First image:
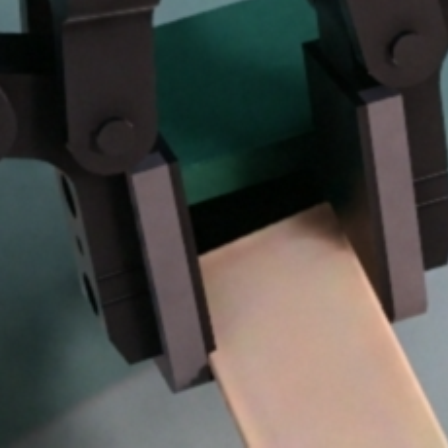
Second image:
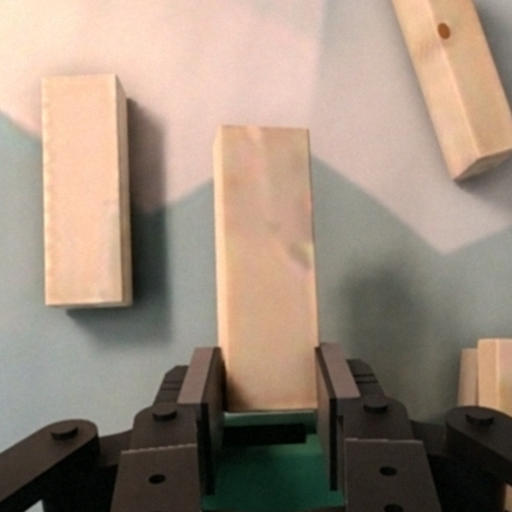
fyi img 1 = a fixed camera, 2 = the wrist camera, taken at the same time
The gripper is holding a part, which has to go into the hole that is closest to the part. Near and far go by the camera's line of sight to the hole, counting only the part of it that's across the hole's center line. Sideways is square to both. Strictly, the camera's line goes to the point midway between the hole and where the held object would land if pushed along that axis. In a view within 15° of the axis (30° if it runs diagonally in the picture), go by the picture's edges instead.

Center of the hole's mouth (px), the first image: [265, 223]
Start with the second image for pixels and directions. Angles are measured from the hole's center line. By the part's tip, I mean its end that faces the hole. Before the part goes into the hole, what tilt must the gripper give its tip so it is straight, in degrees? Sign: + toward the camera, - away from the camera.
-14°
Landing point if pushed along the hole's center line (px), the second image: [271, 433]
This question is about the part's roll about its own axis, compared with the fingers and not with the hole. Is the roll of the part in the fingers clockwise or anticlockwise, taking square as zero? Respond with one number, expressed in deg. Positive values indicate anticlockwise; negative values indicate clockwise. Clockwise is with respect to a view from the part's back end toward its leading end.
11
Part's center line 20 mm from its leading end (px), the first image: [307, 368]
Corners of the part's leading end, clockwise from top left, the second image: [220, 411], [308, 407], [323, 409], [227, 414]
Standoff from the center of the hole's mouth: 0.63 cm
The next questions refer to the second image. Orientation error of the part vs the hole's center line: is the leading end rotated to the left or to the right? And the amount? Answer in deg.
0°
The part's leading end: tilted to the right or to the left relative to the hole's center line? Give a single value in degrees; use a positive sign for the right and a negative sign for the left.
0
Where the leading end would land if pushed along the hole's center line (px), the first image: [242, 233]
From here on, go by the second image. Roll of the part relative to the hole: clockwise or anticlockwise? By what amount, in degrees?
Anticlockwise, 11°
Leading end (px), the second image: [270, 410]
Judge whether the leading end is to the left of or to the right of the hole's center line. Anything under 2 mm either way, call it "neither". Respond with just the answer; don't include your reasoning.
Right
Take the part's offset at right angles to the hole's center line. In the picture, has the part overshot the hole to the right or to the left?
It has overshot to the right.
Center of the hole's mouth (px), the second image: [257, 434]
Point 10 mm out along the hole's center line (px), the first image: [289, 264]
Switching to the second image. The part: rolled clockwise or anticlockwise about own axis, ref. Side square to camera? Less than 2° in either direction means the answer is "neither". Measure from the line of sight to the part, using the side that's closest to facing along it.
Anticlockwise
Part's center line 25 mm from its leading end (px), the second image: [266, 315]
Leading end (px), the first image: [257, 259]
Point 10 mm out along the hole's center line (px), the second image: [256, 397]
